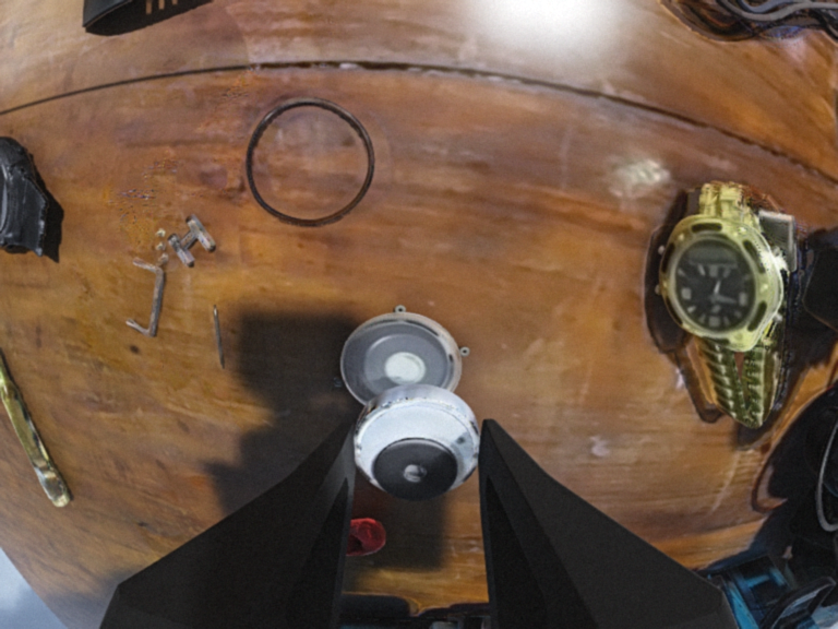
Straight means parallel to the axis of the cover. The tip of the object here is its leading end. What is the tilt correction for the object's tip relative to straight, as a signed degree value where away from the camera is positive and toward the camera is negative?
-2.1°
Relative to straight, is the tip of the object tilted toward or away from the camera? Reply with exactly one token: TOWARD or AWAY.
AWAY
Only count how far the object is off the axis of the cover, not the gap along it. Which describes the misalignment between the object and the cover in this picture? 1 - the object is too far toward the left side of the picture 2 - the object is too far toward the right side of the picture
2
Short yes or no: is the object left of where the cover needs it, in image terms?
No
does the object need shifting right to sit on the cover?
no
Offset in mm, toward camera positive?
-2.3 mm
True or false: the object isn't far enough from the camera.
False
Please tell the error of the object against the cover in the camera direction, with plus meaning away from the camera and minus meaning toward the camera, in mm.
+2.3 mm
